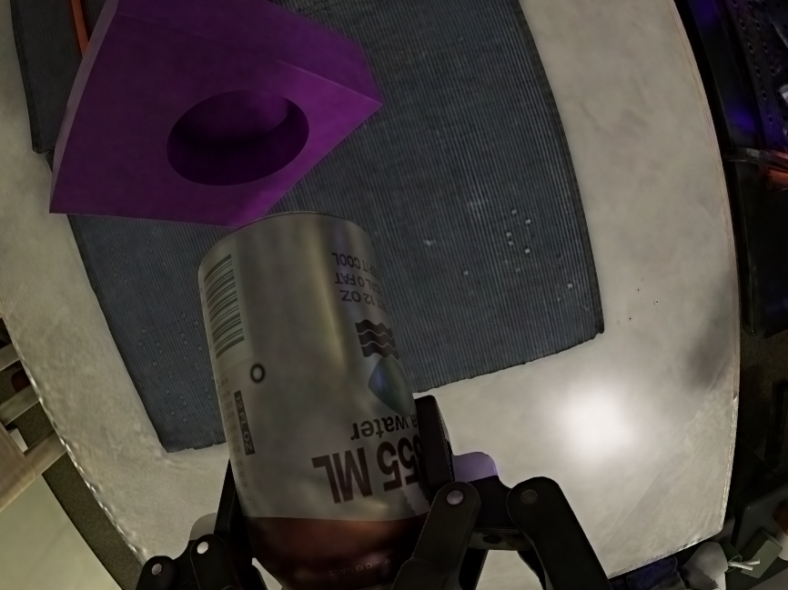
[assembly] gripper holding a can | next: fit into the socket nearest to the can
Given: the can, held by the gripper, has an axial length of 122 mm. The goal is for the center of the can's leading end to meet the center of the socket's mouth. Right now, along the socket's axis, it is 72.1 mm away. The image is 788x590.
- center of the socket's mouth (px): (237, 142)
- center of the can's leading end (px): (281, 249)
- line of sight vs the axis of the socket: 50°
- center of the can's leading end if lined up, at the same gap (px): (260, 273)
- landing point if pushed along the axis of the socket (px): (254, 113)

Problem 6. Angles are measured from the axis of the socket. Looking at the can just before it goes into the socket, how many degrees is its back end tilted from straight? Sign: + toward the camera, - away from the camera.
+4°

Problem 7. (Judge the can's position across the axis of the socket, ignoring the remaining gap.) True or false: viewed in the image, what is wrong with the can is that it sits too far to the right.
True

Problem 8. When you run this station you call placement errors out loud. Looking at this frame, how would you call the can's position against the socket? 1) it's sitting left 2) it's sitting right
2

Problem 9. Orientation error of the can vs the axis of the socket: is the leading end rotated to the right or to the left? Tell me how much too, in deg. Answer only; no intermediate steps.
1° right

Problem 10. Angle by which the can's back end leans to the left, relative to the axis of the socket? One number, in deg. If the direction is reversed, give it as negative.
+1

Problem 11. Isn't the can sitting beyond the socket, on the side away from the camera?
No
